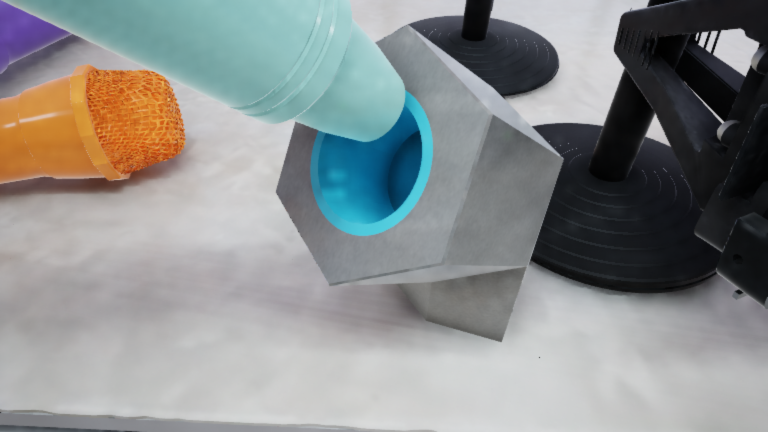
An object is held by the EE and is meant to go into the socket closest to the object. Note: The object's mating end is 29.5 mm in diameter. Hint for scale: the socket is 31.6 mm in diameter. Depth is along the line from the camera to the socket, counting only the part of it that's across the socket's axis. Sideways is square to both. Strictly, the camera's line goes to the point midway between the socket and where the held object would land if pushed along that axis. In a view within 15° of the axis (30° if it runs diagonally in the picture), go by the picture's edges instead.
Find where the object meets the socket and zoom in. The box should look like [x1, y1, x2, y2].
[200, 0, 540, 340]
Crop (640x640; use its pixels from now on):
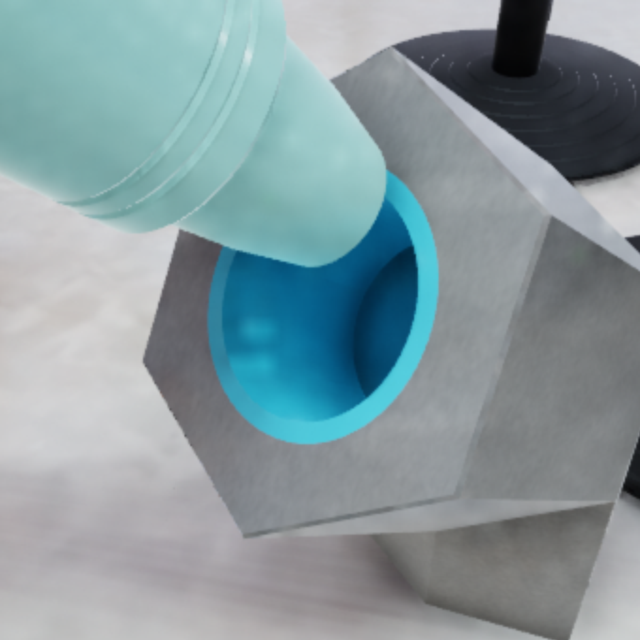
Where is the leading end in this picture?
(335, 204)
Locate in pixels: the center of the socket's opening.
(312, 299)
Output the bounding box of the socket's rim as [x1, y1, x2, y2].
[222, 177, 418, 422]
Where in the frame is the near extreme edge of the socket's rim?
(408, 338)
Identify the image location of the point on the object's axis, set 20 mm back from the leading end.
(220, 127)
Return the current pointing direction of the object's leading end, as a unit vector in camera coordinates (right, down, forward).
[0.60, 0.24, 0.77]
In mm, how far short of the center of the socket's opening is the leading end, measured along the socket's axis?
3.0 mm
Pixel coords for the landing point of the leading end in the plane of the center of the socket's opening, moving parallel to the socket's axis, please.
(349, 210)
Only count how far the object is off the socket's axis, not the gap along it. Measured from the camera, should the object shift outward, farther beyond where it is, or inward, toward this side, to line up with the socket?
Outward
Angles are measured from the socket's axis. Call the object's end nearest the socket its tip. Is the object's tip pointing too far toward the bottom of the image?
Yes
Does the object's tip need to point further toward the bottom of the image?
No
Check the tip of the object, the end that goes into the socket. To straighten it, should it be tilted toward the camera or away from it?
Away from it
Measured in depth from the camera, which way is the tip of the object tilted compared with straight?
Toward the camera
